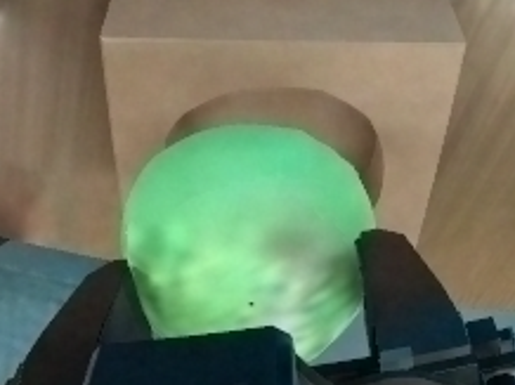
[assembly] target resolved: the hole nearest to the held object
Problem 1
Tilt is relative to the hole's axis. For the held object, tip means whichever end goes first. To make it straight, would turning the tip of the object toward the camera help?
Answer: Yes
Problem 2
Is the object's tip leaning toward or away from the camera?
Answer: It's leaning away from the camera.
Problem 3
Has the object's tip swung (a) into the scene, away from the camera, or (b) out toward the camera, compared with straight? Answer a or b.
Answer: a
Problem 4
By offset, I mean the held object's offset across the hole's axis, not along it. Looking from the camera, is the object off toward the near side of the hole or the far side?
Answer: Near side
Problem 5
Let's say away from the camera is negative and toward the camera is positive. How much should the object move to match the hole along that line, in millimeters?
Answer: -5.7 mm
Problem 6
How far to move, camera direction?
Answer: 5.7 mm away from the camera.
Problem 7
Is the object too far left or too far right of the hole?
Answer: left
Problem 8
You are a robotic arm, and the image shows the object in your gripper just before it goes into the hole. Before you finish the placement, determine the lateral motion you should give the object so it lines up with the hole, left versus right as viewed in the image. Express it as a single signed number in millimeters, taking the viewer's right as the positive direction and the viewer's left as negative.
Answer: +6.1 mm
